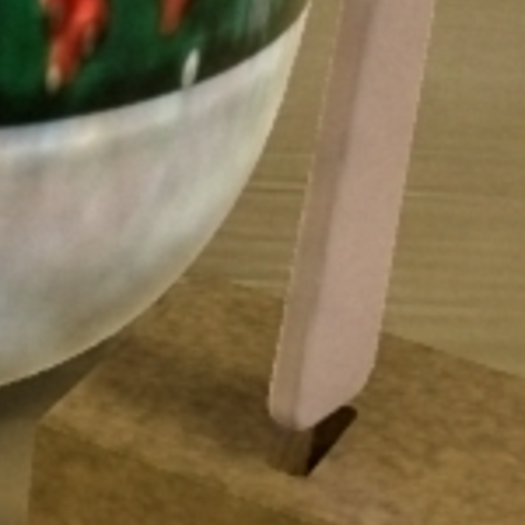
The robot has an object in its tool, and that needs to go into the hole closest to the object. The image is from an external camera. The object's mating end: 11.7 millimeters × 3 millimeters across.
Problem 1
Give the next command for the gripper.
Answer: Roll the object 11.9° counterclockwise, as seen from its back end. Then push it straight in.
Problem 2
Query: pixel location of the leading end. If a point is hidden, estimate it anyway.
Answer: (317, 409)
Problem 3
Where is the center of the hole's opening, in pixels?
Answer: (313, 437)
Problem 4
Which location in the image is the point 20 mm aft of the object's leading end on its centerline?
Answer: (356, 185)
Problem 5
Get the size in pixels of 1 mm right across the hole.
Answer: 12.5
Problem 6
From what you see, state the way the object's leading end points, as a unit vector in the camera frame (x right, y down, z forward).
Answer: [-0.07, 0.81, 0.58]
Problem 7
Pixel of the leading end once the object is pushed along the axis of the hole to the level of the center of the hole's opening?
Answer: (311, 437)
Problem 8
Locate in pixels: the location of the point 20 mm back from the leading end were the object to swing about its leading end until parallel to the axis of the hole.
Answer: (359, 184)
